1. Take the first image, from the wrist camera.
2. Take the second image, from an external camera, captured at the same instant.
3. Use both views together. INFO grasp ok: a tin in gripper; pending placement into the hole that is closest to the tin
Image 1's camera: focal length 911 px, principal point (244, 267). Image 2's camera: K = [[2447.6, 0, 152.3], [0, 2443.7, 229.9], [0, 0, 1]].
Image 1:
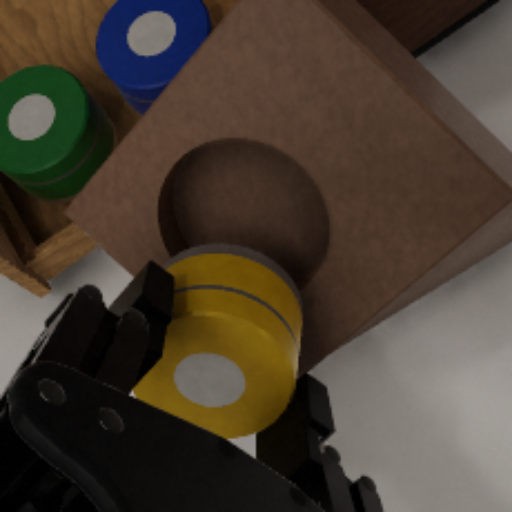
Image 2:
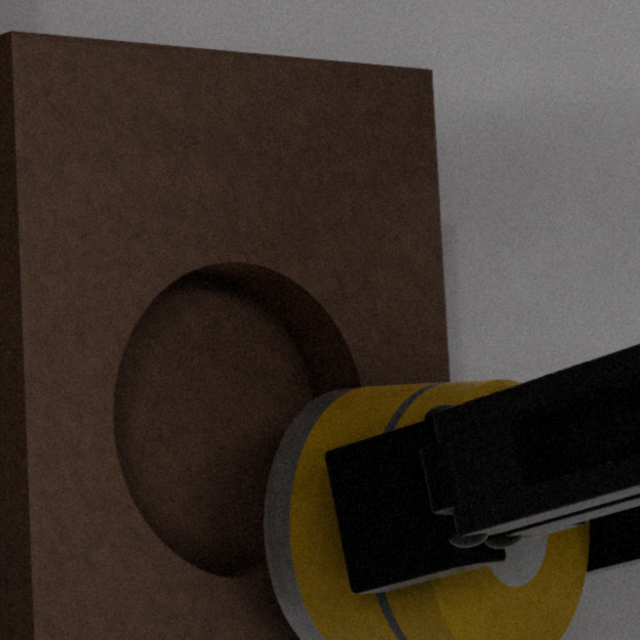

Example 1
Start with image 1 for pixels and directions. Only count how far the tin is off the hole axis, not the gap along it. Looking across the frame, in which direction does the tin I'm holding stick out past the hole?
To the left.
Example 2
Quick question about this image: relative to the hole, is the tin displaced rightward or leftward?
It's displaced leftward.
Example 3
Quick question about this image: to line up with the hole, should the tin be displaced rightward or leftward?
It should be displaced rightward.
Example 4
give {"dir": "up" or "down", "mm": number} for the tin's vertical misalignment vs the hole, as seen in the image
{"dir": "down", "mm": 19}
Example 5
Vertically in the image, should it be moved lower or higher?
Higher
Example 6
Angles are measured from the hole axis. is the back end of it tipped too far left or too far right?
right
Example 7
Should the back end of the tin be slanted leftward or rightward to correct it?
It should be slanted leftward.
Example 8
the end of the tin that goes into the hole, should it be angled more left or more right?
right
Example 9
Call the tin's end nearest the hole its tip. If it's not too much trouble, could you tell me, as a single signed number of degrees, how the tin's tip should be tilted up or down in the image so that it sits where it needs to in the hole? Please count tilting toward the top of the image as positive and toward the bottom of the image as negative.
-9°
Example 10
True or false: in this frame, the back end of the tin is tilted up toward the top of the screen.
False
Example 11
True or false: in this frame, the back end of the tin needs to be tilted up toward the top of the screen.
True
